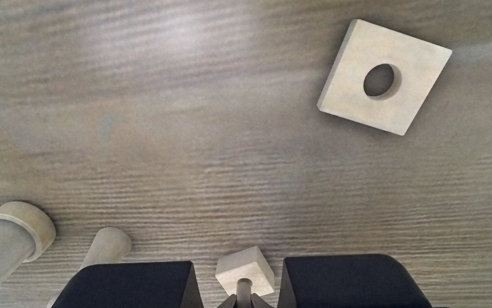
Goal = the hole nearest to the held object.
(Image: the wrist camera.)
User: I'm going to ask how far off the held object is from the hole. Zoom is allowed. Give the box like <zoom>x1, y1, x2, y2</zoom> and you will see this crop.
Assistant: <zoom>210, 208, 310, 308</zoom>
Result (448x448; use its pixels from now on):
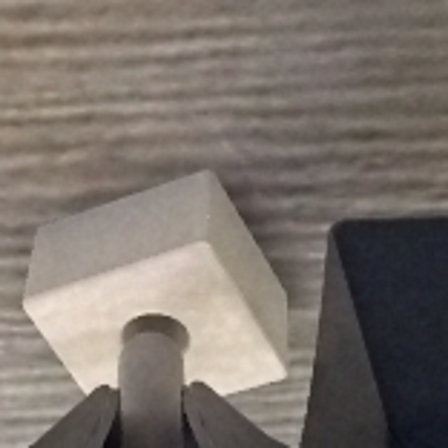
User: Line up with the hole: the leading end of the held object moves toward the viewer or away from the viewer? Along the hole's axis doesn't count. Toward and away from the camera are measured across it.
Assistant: Away
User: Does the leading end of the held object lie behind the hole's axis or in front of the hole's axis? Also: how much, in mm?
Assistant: 9.3 mm in front
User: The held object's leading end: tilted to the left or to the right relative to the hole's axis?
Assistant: Left
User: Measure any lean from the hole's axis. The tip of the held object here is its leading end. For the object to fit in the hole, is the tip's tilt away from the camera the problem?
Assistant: Yes
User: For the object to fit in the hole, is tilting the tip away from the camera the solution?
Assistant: No
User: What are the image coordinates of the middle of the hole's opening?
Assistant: (155, 340)
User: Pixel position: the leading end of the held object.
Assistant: (151, 363)
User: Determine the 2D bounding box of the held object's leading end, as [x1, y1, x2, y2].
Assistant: [118, 330, 183, 397]
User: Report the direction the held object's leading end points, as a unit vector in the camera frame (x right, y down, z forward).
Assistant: [-0.01, 0.04, 1.00]
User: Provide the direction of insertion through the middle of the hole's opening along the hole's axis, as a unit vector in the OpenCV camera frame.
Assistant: [0.06, -0.42, 0.90]
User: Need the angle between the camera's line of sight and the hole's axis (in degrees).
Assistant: 50
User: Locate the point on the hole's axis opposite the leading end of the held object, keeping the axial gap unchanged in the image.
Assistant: (149, 411)
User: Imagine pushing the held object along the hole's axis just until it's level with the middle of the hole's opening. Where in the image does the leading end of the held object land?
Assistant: (156, 293)
